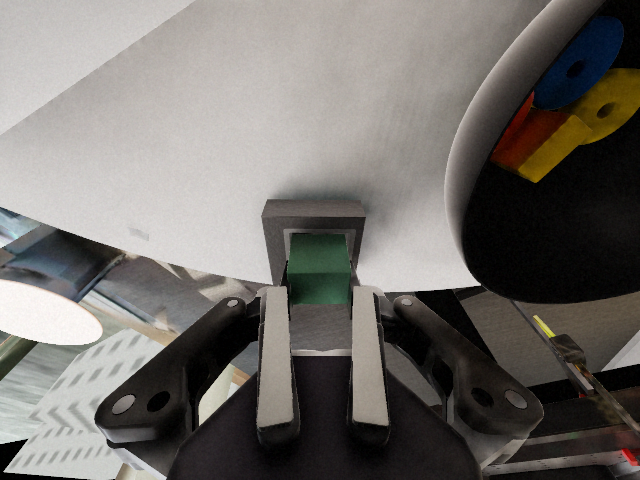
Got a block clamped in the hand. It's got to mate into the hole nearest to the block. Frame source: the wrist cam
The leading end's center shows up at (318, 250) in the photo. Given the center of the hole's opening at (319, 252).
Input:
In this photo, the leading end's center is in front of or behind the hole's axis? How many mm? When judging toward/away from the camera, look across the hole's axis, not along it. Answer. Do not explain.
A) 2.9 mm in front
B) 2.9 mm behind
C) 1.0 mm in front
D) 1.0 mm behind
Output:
A
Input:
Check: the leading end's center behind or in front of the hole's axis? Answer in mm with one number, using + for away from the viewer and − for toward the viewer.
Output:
-2.9
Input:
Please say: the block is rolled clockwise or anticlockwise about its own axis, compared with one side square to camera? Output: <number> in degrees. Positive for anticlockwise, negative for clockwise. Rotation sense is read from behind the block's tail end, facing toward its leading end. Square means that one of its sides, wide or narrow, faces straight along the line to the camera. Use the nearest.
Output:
-0.4
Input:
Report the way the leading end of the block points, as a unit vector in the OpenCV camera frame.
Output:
[-0.02, -0.64, 0.77]
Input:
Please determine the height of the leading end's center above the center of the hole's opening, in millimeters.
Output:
0.9 mm
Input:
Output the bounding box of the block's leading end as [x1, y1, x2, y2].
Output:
[291, 233, 345, 265]
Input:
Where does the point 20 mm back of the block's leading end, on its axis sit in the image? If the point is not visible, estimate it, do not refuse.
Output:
(318, 270)
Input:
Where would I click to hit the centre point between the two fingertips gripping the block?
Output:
(318, 270)
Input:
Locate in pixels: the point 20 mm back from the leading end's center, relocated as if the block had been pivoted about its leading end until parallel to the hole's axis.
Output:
(318, 270)
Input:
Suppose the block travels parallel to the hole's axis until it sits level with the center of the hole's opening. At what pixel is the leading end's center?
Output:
(318, 249)
